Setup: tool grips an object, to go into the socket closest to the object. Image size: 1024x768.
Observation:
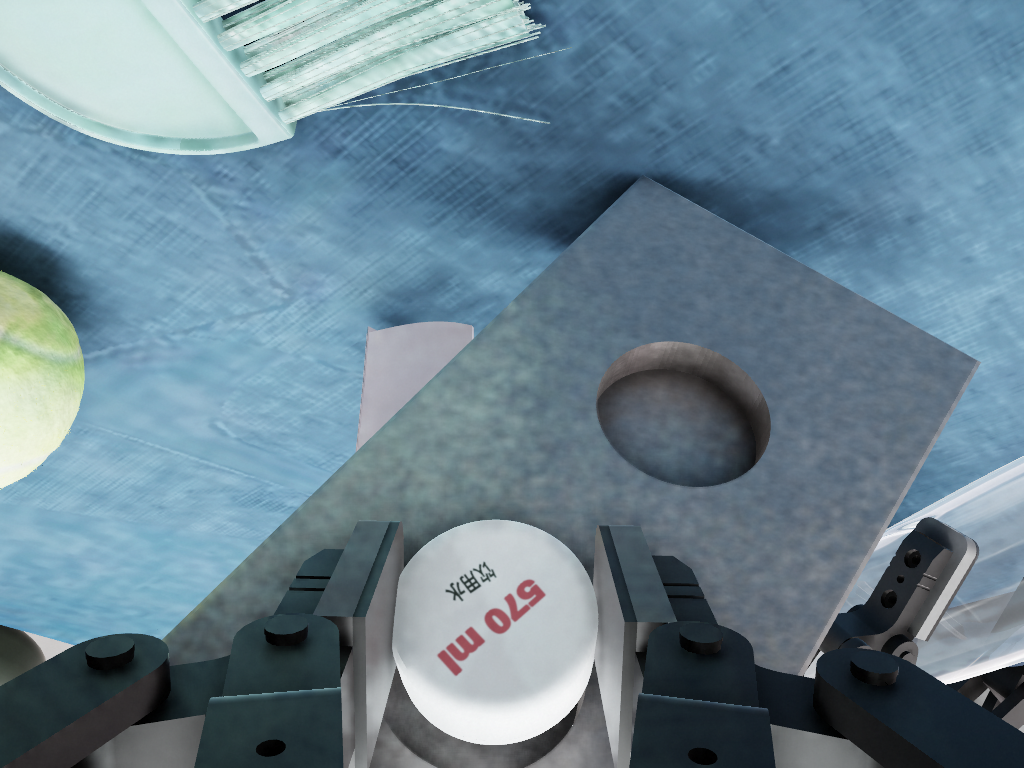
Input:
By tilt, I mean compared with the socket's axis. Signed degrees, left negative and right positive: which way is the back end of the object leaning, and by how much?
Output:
-6.6°
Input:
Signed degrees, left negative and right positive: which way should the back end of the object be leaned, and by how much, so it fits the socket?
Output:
+6.6°
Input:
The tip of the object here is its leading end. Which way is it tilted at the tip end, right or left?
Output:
right
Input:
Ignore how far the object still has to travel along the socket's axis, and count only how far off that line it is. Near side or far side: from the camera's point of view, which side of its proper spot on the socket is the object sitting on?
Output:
Far side
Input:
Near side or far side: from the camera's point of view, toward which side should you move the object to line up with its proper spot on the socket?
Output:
Near side
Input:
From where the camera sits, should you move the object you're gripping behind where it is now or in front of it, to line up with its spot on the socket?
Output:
In front
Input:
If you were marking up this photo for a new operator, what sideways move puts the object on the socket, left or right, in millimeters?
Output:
Left, 2.1 mm
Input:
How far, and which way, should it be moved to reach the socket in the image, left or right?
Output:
2.1 mm left
